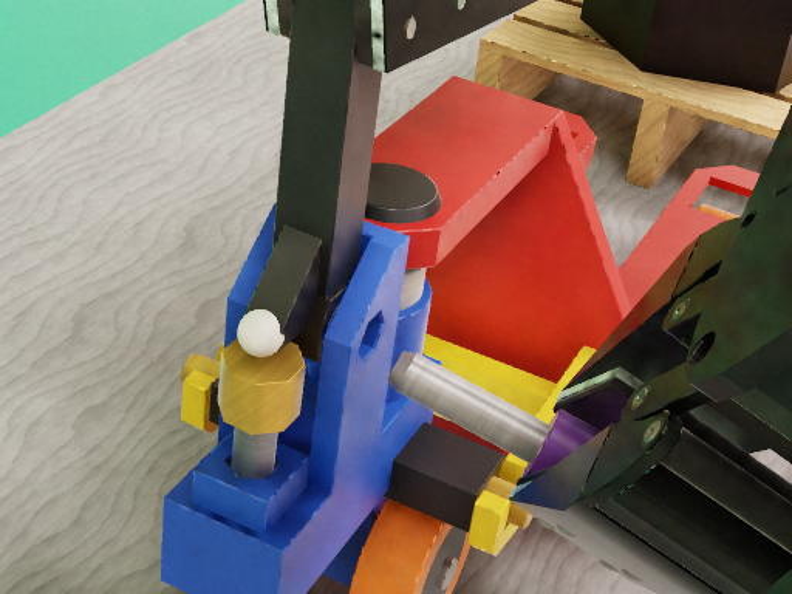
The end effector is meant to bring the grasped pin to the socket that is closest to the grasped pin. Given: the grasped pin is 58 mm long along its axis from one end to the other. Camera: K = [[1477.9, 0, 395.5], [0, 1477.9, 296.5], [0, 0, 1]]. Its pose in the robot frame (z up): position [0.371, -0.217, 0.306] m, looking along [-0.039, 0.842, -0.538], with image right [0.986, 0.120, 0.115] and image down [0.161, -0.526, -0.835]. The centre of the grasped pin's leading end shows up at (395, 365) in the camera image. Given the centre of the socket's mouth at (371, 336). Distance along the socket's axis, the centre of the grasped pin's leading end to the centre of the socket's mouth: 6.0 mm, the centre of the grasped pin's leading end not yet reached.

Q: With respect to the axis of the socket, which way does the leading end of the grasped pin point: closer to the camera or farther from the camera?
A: closer

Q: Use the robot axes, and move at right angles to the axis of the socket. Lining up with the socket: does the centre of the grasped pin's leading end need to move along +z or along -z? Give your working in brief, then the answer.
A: Move down in the image ≈ -3.3 mm, along [-0.22, -0.56, -0.80]
Move farther from the camera ≈ -1.1 mm, along [0.25, 0.76, -0.60]
z: -3.3 × -0.8 + -1.1 × -0.6 = 3.3 mm
Final answer: +z

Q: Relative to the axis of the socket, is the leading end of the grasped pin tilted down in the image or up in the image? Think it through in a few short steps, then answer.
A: Leading end at (395, 365)
30 mm back along its center line: (539, 444)
If it were straight, that would be at (544, 427)
The difference has a component of 18.1 px down in the image
At about 5.55 px/mm, that's 18.1 / 5.55 = 3.3 mm
Its back end leans asin(3.3 / 30) = 6° that way, so its leading end points up in the image
Final answer: up

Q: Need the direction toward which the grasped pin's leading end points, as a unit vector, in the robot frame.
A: [-0.95, 0.19, 0.26]

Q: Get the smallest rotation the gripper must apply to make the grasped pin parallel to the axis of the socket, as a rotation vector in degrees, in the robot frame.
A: [-5, -13, -8]
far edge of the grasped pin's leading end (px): (396, 365)
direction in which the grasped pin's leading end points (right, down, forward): [-0.88, -0.47, 0.06]
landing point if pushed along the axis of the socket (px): (366, 354)
